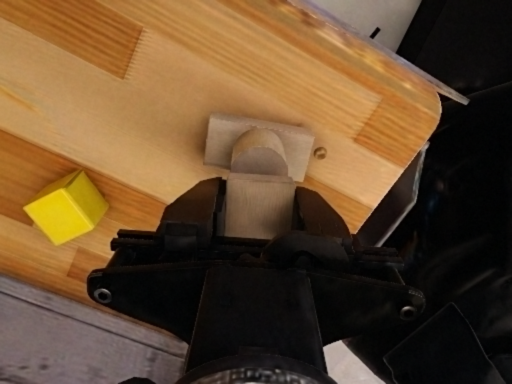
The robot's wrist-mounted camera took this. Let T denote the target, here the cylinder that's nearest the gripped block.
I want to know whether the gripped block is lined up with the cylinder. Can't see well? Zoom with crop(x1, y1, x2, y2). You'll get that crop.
crop(180, 110, 350, 280)
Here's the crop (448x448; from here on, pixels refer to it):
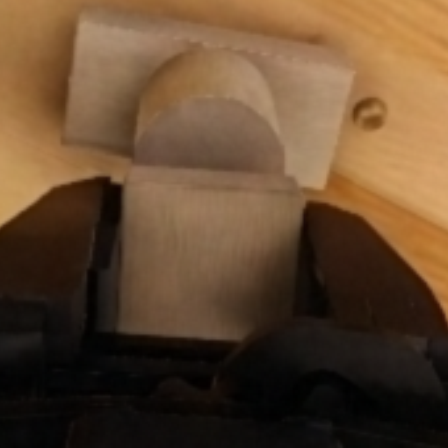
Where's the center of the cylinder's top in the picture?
[208, 167]
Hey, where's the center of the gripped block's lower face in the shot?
[206, 253]
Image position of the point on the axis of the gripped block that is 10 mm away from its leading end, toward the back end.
[207, 268]
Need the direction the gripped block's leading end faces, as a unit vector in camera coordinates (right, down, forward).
[-0.01, -0.21, 0.98]
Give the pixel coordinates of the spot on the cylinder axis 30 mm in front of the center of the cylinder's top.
[211, 240]
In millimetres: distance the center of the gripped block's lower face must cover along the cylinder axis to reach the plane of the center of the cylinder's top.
18 mm
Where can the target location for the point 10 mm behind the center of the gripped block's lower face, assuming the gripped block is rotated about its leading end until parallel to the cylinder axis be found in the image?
[207, 281]
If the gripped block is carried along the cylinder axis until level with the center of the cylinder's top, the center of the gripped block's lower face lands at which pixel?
[205, 209]
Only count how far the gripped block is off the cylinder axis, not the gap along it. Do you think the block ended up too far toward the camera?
No
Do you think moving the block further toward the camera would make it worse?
No
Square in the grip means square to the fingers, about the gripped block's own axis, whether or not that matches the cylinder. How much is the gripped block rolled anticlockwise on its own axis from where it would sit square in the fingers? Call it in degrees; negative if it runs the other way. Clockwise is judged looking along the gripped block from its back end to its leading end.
0.3
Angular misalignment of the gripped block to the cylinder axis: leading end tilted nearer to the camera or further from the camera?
Further
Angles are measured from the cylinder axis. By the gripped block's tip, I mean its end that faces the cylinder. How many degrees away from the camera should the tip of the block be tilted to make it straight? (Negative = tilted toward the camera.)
-13.9°
